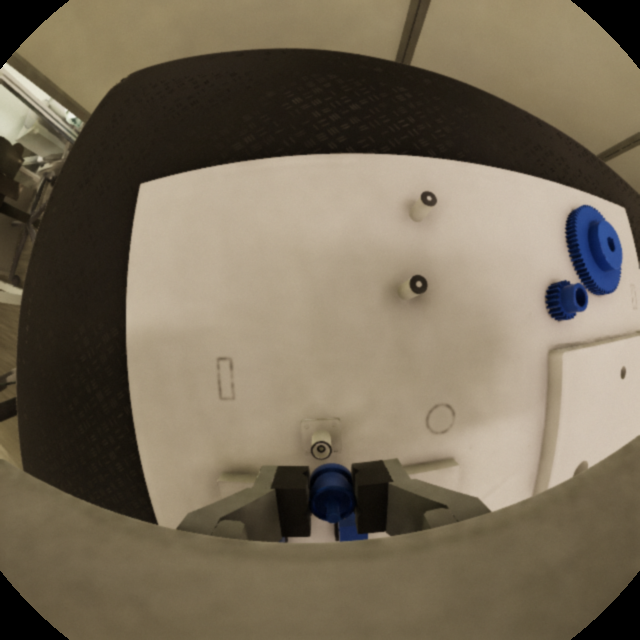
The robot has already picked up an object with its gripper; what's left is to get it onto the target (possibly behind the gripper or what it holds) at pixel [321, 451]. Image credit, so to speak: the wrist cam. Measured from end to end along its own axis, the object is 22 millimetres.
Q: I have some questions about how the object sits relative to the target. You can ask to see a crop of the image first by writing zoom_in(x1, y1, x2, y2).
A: zoom_in(270, 420, 410, 560)
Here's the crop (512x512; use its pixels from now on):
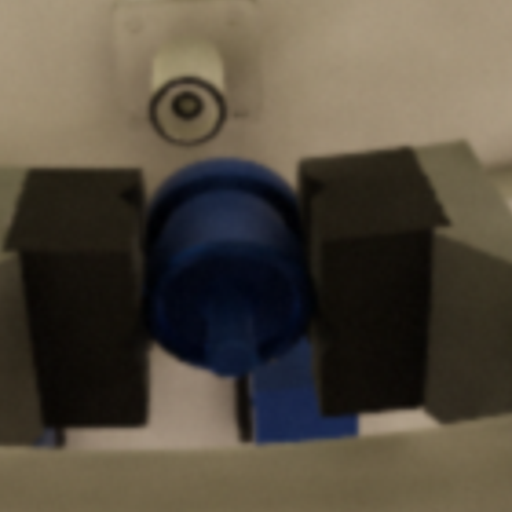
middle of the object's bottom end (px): [223, 224]
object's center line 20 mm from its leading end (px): [231, 347]
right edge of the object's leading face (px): [303, 219]
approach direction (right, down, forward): [0.01, 0.07, 1.00]
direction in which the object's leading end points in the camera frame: [0.01, 0.06, 1.00]
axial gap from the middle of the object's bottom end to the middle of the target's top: 20 mm
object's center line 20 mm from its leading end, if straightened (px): [231, 346]
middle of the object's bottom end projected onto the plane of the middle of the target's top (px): [217, 137]
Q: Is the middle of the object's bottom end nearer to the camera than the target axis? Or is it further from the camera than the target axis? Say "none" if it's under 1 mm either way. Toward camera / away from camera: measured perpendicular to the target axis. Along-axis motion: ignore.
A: further
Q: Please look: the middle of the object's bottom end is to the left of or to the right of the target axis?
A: right
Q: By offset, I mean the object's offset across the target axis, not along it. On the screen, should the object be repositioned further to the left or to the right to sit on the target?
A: It should be repositioned further to the left.
